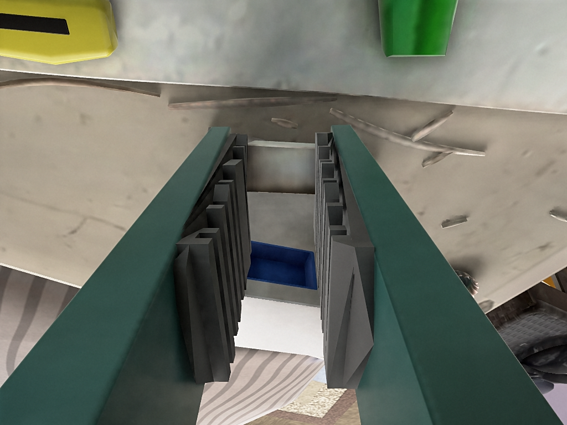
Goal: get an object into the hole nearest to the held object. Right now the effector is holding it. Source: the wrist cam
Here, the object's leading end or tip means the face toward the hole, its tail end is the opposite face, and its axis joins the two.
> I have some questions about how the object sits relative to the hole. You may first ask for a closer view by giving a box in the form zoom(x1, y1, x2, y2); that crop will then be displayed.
zoom(130, 120, 390, 380)
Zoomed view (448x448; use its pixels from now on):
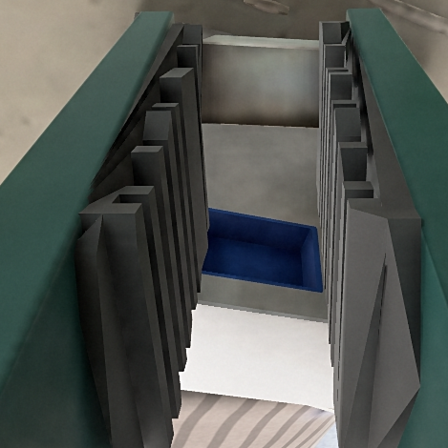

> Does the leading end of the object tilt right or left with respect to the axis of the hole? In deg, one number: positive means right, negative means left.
+19

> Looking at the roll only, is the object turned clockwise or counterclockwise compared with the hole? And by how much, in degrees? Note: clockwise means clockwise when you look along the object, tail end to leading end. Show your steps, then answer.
Across its leading end, its midline runs from (199, 115) to (335, 120)
Matched to the hole, that would run from (197, 118) to (334, 117)
So it's rolled about 13° clockwise
Answer: Clockwise, 13°

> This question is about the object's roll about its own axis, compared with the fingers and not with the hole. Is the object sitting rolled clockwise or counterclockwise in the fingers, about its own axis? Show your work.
Across its leading end, its midline runs from (199, 115) to (335, 120)
Square in the fingers, that would run from (198, 117) to (335, 119)
So it's rolled about 8° clockwise
Answer: Clockwise

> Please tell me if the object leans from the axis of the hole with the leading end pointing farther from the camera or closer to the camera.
Closer
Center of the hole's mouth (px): (255, 247)
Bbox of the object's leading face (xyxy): [189, 107, 336, 129]
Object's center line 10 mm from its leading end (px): (267, 42)
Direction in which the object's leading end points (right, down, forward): [-0.01, 0.96, 0.27]
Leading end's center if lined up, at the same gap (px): (303, 126)
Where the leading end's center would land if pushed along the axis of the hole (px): (223, 241)
